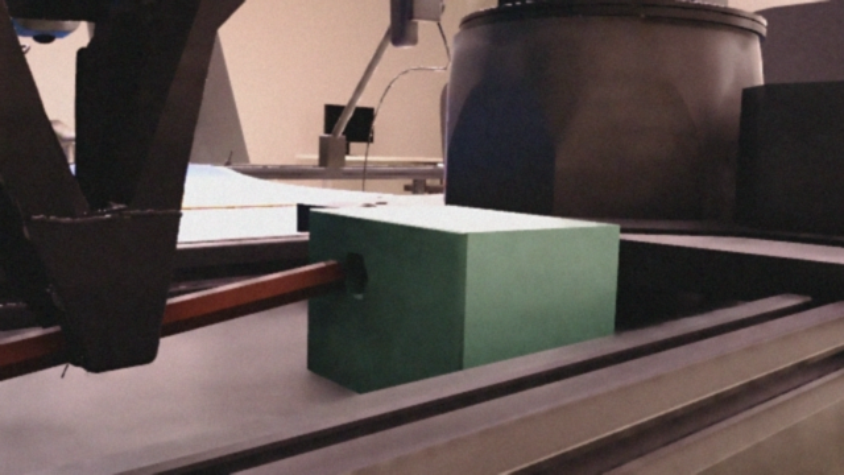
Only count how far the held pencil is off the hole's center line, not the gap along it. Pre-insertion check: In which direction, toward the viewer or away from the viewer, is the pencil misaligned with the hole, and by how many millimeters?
Away from the viewer, 4.3 mm
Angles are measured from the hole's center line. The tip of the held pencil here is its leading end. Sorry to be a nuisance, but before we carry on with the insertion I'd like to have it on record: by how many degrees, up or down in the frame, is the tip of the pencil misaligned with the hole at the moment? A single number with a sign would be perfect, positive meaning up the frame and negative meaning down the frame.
+8.3°
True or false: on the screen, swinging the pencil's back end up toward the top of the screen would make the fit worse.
False
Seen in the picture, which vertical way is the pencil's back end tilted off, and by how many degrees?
Down, 8.3°
